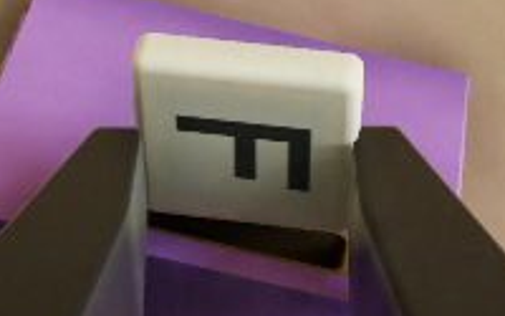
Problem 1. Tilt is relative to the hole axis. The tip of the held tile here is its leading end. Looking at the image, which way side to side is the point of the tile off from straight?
Right
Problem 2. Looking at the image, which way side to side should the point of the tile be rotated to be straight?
Left
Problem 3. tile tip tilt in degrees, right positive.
9
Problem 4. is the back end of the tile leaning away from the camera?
no
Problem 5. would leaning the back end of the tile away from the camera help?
yes
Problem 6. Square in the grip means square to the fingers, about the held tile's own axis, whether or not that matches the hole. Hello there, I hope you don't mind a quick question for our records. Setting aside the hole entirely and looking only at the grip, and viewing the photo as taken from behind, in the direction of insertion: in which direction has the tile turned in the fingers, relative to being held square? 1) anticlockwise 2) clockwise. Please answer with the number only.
2
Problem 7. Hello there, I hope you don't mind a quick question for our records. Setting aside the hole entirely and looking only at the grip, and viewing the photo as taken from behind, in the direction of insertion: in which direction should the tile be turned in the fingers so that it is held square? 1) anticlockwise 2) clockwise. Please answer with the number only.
1
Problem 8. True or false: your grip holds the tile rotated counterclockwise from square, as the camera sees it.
False
